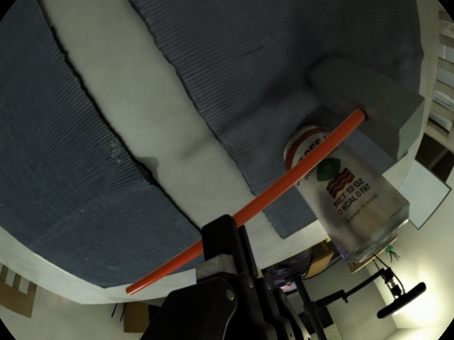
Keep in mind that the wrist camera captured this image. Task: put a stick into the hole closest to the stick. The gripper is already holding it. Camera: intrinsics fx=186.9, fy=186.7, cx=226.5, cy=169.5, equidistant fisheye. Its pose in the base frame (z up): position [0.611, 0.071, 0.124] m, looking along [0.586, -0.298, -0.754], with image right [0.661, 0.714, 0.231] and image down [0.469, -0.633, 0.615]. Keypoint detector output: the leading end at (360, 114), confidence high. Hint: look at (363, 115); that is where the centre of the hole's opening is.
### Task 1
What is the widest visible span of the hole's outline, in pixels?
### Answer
16
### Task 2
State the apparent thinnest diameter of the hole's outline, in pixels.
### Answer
6
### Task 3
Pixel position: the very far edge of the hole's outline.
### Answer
(361, 117)
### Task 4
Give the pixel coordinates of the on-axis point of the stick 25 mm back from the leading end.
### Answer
(337, 136)
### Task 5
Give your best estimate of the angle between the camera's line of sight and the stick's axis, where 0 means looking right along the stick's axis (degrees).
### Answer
55
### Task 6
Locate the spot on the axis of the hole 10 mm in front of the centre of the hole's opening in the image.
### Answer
(354, 124)
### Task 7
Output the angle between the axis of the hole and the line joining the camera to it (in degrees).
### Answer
65
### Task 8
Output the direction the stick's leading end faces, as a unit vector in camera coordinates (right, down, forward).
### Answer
[0.76, -0.63, -0.13]
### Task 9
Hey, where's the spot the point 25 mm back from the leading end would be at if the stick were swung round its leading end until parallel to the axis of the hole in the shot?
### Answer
(335, 137)
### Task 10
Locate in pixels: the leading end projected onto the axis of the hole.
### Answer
(361, 116)
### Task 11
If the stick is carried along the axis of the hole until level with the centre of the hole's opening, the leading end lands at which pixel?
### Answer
(361, 112)
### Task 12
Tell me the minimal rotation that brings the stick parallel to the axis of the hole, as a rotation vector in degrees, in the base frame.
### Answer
[7, 0, 7]
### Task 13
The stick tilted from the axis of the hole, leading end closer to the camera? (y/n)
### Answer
No
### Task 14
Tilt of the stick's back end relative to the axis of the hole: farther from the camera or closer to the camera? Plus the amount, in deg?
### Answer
10° closer
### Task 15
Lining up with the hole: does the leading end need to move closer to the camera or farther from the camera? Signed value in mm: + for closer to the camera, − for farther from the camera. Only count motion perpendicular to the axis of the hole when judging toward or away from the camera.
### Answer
-0.6
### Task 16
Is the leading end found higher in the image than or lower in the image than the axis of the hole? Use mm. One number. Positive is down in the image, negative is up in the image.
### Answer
-2.1
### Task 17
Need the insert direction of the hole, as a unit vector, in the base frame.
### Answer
[0.00, 1.00, 0.00]
